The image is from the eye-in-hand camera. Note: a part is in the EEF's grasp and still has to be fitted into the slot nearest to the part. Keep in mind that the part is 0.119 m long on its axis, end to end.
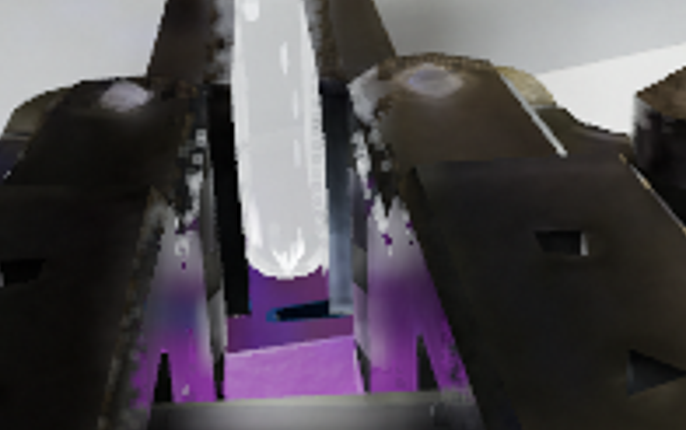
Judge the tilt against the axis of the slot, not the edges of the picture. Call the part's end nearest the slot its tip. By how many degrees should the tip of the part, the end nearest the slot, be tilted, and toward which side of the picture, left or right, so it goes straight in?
5° to the right
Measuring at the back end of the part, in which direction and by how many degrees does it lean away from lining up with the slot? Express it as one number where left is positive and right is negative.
-5°
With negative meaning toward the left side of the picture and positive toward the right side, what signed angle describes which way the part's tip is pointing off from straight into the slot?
-5°
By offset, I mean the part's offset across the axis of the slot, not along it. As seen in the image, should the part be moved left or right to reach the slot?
Right
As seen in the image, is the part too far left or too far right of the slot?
Too far left
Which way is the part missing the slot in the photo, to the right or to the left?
It's missing it to the left.
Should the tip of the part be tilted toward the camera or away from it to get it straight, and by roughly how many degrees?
Toward the camera, 15°
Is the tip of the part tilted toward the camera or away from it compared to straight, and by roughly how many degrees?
Away from the camera, 15°
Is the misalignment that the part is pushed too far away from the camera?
Yes
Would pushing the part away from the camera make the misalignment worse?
Yes
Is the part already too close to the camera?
No
